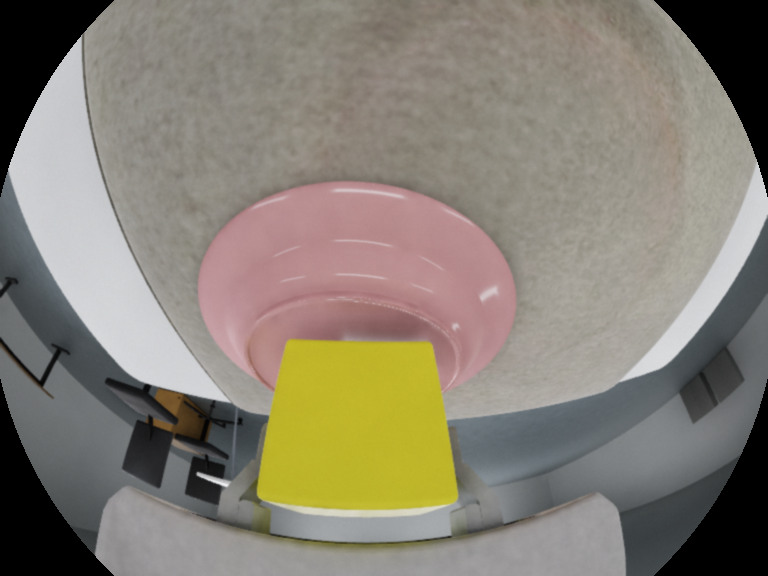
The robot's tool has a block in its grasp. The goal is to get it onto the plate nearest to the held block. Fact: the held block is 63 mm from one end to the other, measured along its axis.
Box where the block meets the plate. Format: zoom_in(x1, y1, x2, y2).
zoom_in(150, 116, 610, 576)
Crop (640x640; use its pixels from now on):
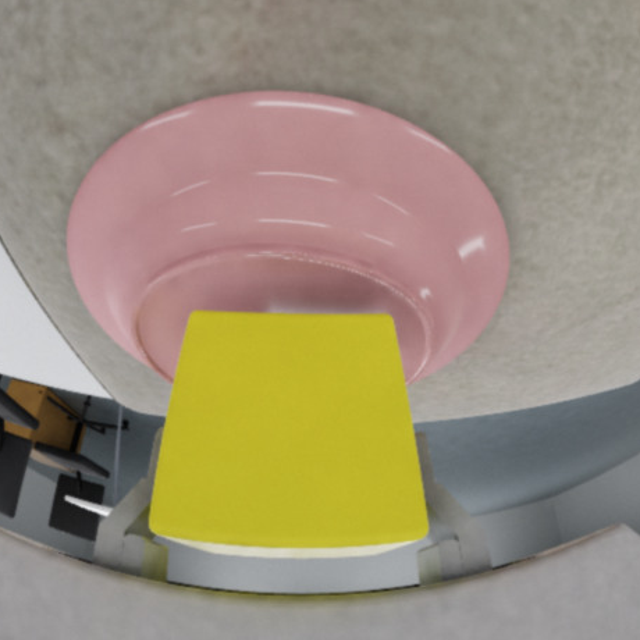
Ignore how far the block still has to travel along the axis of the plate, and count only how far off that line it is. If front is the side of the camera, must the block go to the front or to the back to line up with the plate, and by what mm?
To the back, 20.1 mm.
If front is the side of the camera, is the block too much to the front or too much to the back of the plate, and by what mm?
Too much to the front, 20.1 mm.
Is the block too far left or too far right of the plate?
right
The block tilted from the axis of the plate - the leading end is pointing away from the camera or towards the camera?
away
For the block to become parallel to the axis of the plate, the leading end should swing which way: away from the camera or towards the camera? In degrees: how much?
towards, 2°
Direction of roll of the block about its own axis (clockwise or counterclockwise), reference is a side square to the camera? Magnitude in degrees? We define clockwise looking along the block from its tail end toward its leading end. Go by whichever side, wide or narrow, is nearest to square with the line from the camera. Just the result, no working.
counterclockwise, 2°
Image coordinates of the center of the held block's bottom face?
(292, 365)
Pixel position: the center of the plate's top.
(280, 360)
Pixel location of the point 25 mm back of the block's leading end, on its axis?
(291, 432)
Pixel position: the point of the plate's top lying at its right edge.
(420, 362)
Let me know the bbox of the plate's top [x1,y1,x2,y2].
[136, 257, 426, 414]
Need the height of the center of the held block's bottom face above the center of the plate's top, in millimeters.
13.3 mm
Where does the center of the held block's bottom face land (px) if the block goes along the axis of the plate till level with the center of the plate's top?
(293, 333)
